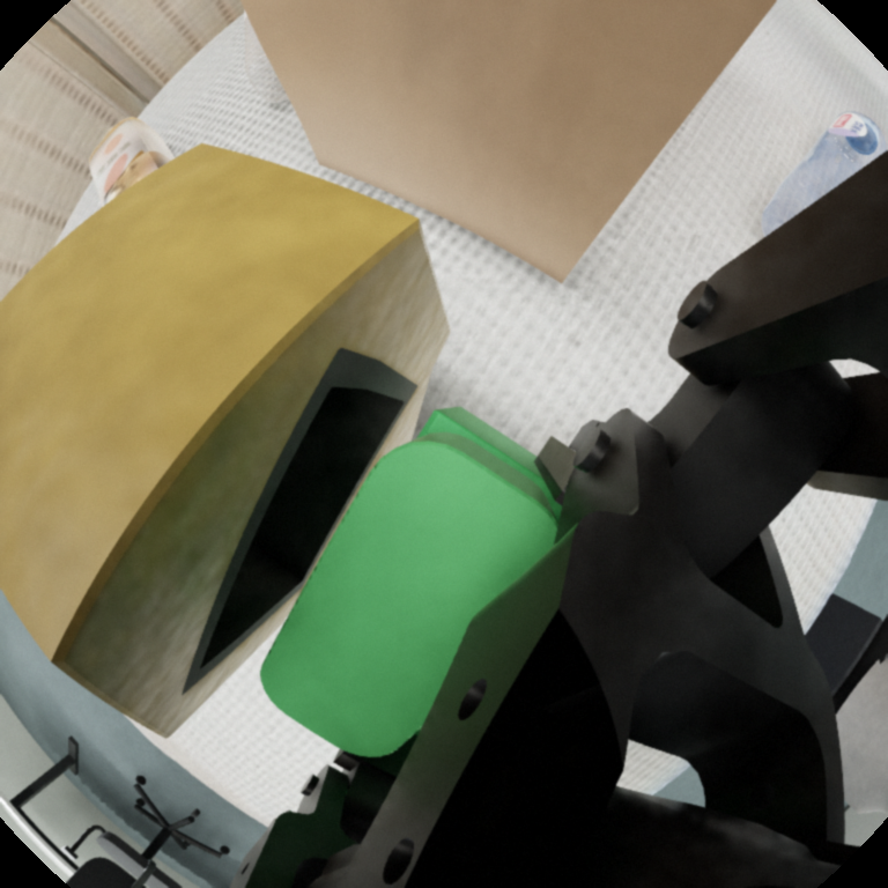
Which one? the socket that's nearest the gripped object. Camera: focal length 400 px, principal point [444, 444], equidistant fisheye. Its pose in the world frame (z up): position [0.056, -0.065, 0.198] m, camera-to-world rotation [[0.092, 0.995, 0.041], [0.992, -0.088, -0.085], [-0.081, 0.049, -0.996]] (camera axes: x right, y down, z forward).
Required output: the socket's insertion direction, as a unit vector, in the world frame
[-0.60, -0.80, 0.00]

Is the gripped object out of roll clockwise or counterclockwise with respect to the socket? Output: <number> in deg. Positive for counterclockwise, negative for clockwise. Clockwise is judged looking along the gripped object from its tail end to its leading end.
5

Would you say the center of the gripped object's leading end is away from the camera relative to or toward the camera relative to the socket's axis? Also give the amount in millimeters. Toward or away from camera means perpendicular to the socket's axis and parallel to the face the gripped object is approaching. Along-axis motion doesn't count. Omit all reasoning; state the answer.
Toward, 3.6 mm

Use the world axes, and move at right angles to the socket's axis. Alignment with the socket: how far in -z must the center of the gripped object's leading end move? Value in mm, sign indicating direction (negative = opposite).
1.7

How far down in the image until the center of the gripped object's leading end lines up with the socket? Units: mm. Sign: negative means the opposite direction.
4.0

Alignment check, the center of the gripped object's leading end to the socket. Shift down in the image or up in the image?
Down

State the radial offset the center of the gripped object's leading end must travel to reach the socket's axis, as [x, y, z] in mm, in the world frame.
[4.1, -3.1, -1.7]

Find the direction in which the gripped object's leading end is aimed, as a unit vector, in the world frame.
[-0.62, -0.79, -0.02]

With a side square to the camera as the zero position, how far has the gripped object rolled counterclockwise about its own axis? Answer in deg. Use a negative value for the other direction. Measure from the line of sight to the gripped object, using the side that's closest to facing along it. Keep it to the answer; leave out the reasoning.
27

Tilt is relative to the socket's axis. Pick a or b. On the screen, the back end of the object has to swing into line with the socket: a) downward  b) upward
b
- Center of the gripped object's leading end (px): [361, 532]
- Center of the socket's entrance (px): [310, 519]
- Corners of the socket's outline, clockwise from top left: [335, 379], [404, 401], [302, 580], [198, 673]
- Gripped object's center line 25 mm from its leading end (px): [461, 597]
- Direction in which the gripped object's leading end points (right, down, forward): [-0.84, -0.55, 0.06]
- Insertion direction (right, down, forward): [-0.85, -0.53, 0.04]
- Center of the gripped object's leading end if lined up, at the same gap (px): [353, 548]
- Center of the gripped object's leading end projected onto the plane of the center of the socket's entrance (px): [317, 502]
